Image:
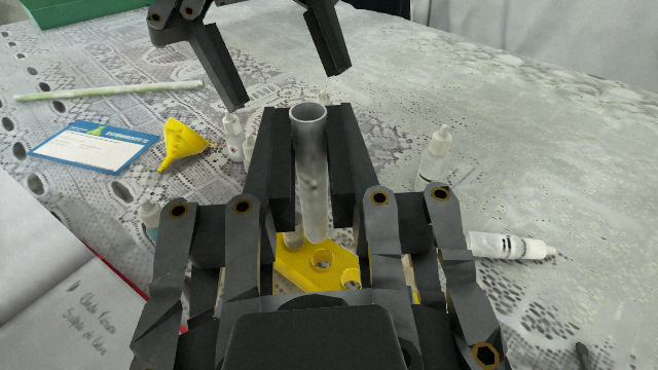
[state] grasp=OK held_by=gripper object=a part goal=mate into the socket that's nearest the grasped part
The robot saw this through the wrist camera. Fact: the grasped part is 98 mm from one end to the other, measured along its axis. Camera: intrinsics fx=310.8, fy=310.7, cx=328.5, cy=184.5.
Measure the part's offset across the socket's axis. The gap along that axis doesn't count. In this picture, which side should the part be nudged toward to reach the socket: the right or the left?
It should be nudged toward the right.
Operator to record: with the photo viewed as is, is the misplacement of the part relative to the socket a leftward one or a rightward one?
Leftward
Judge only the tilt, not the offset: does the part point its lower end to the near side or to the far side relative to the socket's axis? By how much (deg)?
far side, 1 degree
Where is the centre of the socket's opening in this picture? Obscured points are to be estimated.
[322, 258]
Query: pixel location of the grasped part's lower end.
[316, 236]
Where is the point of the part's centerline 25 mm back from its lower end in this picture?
[315, 213]
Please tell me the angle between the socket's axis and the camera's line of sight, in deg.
31 degrees
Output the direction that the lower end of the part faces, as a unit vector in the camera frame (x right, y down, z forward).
[0.01, 0.69, 0.73]
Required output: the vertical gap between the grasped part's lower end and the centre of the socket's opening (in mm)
28.2 mm
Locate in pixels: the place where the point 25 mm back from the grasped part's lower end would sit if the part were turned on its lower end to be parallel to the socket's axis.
[315, 212]
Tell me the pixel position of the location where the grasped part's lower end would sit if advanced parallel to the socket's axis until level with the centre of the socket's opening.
[318, 258]
